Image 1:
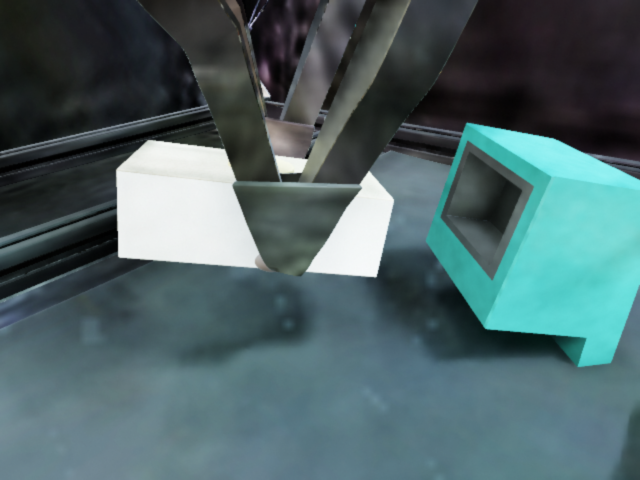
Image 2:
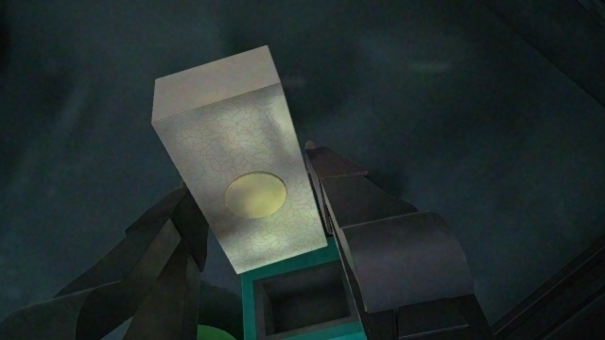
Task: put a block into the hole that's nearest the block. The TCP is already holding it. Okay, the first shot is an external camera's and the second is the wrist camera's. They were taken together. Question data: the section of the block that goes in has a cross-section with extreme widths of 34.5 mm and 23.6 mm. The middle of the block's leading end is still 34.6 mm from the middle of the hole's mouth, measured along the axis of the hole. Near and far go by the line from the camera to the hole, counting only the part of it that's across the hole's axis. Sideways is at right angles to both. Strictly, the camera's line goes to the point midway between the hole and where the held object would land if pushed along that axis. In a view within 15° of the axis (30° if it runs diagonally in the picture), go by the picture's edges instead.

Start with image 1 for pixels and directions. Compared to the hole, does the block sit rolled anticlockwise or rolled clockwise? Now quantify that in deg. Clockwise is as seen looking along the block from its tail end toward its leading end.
anticlockwise, 5°
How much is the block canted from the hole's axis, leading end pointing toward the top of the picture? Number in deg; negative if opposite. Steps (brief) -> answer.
Leading end at [370, 217]
50 mm back along its center line: [205, 200]
If it were straight, that would be at [205, 195]
The difference has a component of 5.1 px toward the bottom of the picture
At about 3.46 px/mm, that's 5.1 / 3.46 = 1.5 mm
Its tail end leans asin(1.5 / 50) = 2° that way, so its leading end points toward the top of the picture
Answer: 2
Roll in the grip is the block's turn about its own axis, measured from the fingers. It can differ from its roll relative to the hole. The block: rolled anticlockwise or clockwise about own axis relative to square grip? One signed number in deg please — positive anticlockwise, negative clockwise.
6
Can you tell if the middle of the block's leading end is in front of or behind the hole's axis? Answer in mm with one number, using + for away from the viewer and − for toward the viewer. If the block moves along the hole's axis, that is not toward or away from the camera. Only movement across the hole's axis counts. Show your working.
Image 1: leading end at [370, 217], hole at [478, 204]
Image 2: leading end at [277, 235], hole at [303, 299]
Let g be the gap along the axis, d the offset away from image 1's camera, and s the offset downward in image 1
s ≈ 8.7 mm
In image 1 it looks 30.5 mm out along the axis: 0.87 g + 0.5 d - 0.02 s = 30.5
In image 2 it looks 0.1 mm across the axis (right is positive): 0.99 d - 0.16 s = 0.1
Solving: g = 34.4 mm, d = 1.5 mm
Answer: 1.5
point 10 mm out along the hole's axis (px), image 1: [450, 200]
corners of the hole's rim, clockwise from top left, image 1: [469, 151], [522, 190], [489, 266], [446, 215]
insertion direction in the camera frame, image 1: [0.97, 0.12, 0.20]
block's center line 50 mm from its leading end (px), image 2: [236, 135]
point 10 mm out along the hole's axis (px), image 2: [298, 287]
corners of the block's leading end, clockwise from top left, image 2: [231, 226], [313, 201], [328, 245], [237, 274]
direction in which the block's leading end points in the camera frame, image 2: [0.21, 0.71, 0.67]
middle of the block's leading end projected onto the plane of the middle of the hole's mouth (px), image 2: [296, 282]
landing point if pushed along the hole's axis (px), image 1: [471, 231]
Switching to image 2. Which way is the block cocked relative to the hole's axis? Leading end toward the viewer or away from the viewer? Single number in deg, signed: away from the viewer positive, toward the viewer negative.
-2
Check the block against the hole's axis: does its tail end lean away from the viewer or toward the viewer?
away
